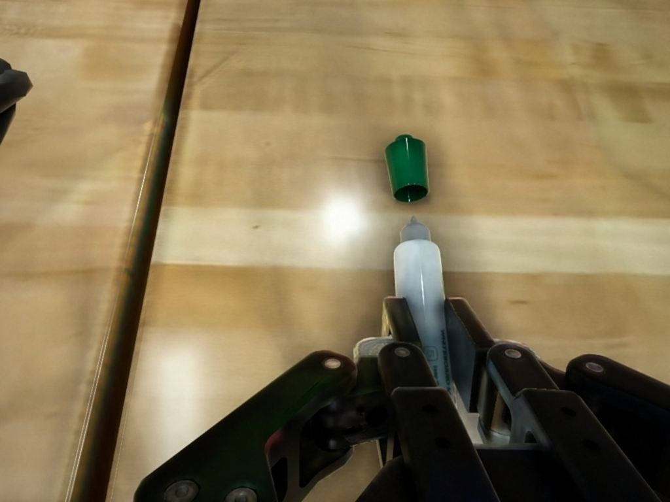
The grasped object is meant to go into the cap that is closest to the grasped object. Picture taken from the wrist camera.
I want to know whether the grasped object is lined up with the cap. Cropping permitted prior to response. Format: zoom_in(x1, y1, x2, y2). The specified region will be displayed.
zoom_in(330, 150, 500, 320)
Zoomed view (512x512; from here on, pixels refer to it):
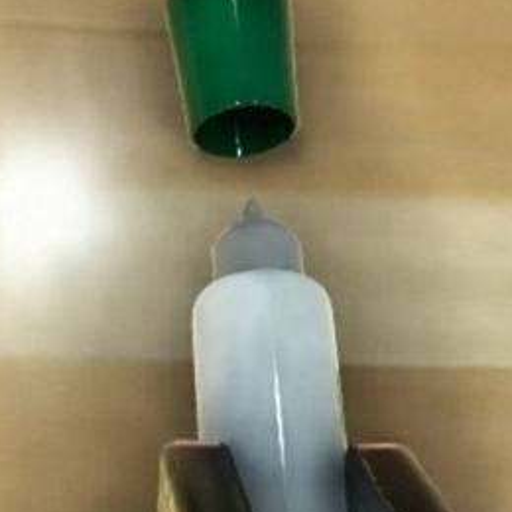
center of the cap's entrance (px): [243, 131]
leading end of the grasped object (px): [252, 200]
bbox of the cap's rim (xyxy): [194, 105, 293, 155]
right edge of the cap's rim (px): [294, 124]
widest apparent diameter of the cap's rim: 100 px
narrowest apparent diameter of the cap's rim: 49 px
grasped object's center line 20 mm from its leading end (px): [262, 332]
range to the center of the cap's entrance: 19.9 cm
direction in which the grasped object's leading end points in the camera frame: [0.01, -0.88, 0.48]
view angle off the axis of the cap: 60°
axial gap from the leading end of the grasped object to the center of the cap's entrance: 12.0 mm
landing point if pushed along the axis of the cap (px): [242, 123]

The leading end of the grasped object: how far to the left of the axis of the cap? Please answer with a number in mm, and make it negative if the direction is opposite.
0.1

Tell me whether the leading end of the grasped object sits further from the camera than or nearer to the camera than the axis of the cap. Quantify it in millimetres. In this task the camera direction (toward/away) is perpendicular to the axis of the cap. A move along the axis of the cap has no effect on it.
nearer, 2.2 mm

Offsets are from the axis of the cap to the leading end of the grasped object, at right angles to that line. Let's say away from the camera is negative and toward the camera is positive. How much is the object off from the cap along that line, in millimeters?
+2.2 mm

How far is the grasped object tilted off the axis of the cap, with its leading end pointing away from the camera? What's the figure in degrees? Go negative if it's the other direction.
6

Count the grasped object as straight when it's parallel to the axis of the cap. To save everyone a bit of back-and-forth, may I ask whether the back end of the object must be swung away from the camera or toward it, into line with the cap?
Away
